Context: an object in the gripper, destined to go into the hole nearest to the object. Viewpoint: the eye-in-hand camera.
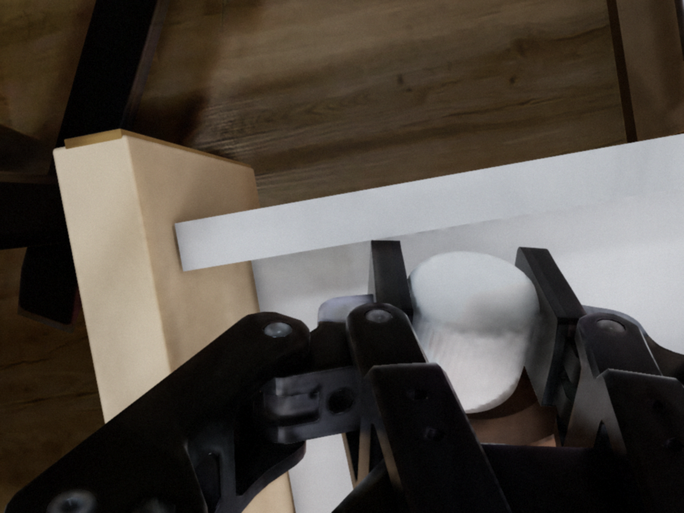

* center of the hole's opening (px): (483, 371)
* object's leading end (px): (455, 362)
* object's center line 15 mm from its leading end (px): (464, 316)
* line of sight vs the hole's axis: 50°
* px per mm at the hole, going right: 4.1
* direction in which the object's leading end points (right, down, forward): [-0.03, 0.80, 0.60]
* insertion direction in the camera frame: [0.21, 0.85, 0.48]
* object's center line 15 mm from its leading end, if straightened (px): (447, 312)
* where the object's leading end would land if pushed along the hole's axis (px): (457, 376)
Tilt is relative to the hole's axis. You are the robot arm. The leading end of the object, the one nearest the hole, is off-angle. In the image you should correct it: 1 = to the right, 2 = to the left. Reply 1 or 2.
1
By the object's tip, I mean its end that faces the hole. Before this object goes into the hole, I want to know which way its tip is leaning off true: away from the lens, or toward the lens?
Away from the lens
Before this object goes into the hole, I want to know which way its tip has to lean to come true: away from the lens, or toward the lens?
Toward the lens
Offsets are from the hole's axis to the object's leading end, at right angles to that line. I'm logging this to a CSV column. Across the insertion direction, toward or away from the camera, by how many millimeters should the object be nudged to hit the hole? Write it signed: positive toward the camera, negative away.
-1.0
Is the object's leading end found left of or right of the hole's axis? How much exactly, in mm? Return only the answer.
left, 6.5 mm
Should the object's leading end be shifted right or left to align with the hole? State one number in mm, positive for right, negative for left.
6.5
